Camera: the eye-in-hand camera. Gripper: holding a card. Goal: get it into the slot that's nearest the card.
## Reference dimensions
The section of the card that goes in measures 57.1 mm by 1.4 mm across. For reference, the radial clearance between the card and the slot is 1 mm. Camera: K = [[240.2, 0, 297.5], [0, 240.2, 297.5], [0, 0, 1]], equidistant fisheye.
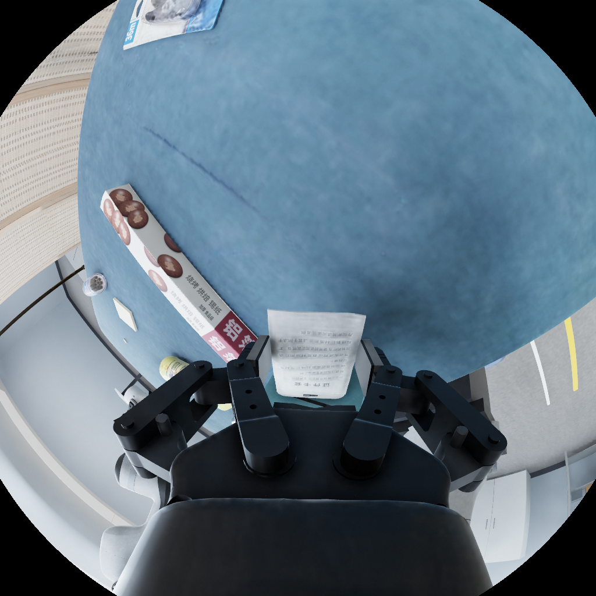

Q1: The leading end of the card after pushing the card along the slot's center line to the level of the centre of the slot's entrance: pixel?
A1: [310, 399]
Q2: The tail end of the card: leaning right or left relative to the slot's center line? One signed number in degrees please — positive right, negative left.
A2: 1
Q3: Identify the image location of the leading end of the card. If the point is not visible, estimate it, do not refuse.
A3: [310, 397]
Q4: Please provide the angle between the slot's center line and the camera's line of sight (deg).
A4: 29 degrees
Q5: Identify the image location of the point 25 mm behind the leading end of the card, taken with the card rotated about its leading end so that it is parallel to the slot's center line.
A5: [311, 381]
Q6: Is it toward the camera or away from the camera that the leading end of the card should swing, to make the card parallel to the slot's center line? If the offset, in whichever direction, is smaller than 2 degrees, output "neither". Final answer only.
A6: neither
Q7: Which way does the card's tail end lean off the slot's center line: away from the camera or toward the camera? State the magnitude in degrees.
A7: toward, 1 degree
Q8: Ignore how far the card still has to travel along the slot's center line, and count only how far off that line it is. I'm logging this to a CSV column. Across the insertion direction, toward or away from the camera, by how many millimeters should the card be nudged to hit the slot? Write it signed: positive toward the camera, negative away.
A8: 1.9
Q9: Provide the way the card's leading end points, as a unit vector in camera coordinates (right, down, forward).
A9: [0.01, 0.79, 0.61]
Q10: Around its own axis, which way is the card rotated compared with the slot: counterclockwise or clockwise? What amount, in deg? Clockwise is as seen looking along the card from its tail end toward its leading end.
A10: counterclockwise, 18 degrees
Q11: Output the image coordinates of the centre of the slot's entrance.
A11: [310, 401]
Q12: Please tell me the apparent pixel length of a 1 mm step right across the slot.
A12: 1.2
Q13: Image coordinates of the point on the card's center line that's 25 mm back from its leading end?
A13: [311, 382]
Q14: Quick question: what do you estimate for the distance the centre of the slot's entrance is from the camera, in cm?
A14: 21.2 cm
